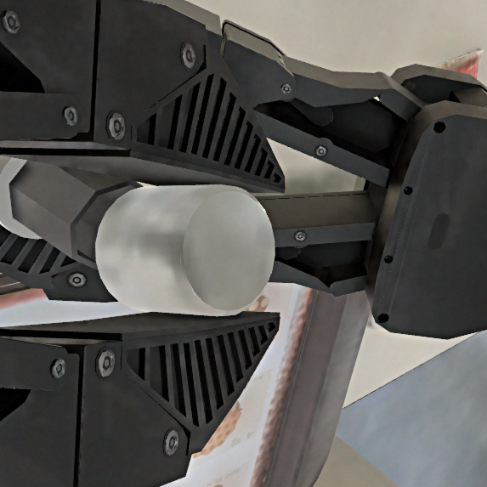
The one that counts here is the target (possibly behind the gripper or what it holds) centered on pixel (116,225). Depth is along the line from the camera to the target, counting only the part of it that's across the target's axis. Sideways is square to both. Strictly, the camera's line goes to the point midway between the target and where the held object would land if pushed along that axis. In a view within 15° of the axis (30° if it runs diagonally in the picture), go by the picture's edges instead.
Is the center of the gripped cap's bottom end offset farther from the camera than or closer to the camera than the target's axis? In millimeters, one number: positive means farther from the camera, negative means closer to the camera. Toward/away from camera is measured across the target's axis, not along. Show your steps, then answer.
Leading end at [152, 248], target at [116, 225]
Gap along the axis ≈ 13.4 mm
Pushed straight on, it lands at [116, 224]
Its miss has a component of 0.5 px closer to the camera
Scale that way ≈ 3.03 px/mm
Offset = 0.5 / 3.03 = 0.2 mm
Answer: -0.2

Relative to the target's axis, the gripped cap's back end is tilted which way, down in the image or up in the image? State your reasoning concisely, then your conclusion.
Leading end at [152, 248]
20 mm back along its center line: [213, 250]
If it were straight, that would be at [210, 286]
The difference has a component of 31.9 px up in the image
At about 4.45 px/mm, that's 31.9 / 4.45 = 7.2 mm
Its back end leans asin(7.2 / 20) = 21° that way, so its leading end points down in the image
Answer: up

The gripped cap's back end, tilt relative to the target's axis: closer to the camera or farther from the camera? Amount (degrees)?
closer, 15 degrees
